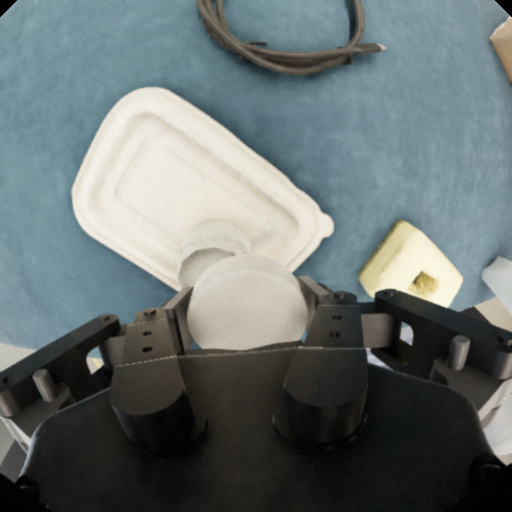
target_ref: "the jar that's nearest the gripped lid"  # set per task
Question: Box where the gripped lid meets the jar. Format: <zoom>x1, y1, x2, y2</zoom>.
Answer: <zoom>90, 150, 320, 380</zoom>
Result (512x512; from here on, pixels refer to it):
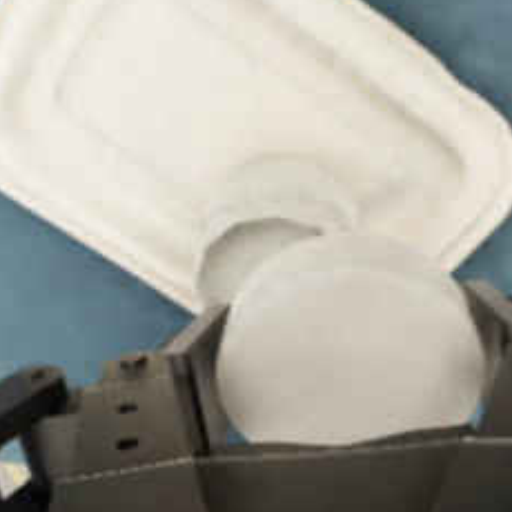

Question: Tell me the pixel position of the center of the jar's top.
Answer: (274, 289)

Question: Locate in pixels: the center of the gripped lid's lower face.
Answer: (349, 342)

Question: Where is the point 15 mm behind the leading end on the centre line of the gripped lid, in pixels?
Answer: (351, 387)

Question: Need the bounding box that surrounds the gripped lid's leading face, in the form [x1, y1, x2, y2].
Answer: [228, 231, 468, 428]

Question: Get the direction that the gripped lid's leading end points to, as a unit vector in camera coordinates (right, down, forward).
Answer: [-0.06, -0.42, 0.90]

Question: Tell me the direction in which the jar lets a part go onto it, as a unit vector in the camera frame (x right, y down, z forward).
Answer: [-0.08, -0.46, 0.88]

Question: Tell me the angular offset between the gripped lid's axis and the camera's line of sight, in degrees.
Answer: 36°

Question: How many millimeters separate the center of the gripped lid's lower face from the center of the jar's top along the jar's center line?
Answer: 33 mm

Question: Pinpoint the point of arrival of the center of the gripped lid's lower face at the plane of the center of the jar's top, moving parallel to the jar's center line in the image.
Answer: (342, 266)

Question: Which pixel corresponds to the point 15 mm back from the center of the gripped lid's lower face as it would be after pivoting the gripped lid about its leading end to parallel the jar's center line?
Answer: (353, 389)

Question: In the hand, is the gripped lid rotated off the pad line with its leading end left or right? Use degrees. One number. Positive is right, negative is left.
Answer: 0

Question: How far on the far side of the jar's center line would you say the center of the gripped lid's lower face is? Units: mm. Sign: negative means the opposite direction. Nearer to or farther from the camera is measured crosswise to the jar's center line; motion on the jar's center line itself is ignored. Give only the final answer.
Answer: -8

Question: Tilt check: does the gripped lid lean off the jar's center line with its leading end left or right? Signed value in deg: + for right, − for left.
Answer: +1

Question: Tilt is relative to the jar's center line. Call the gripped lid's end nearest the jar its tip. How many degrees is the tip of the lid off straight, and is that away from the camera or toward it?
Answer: 2°, away from the camera

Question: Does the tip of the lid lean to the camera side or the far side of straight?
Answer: It leans to the far side, by 2°.

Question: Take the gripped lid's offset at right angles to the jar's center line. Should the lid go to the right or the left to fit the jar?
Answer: It should go to the left.

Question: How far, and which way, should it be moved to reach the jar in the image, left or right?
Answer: 19 mm left
